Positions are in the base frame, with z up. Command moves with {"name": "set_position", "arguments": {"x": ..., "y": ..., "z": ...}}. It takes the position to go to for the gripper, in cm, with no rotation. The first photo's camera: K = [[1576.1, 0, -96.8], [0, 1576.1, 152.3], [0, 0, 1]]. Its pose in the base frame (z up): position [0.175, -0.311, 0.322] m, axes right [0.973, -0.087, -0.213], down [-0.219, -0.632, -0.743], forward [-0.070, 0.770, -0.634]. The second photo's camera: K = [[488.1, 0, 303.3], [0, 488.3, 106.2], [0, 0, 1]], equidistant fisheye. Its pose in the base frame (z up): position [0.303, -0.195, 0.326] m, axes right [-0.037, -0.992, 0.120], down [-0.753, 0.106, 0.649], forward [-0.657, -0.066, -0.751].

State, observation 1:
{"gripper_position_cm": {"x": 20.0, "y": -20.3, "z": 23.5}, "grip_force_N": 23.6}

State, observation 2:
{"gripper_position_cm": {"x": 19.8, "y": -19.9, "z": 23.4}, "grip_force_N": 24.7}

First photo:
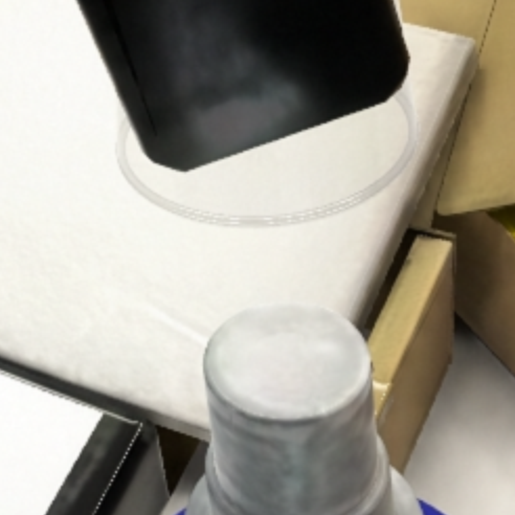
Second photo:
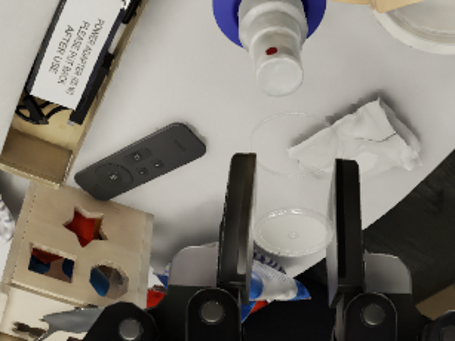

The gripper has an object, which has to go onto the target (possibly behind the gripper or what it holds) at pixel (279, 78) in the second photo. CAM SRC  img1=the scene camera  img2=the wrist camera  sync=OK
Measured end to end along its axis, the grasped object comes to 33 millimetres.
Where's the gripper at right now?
{"x": 19.8, "y": -19.9, "z": 23.4}
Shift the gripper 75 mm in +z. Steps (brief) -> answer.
Now at {"x": 19.8, "y": -19.9, "z": 23.4}
Move by {"x": 0.0, "y": 0.0, "z": 7.5}
x: 19.8 + 0.0 = 19.8
y: -19.9 + 0.0 = -19.9
z: 23.4 + 7.5 = 30.9
Final answer: {"name": "set_position", "arguments": {"x": 19.8, "y": -19.9, "z": 30.9}}
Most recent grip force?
24.7 N
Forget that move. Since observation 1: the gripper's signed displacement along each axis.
{"x": -0.2, "y": 0.4, "z": -0.1}
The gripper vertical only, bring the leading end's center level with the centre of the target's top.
{"name": "set_position", "arguments": {"x": 19.8, "y": -19.9, "z": 20.1}}
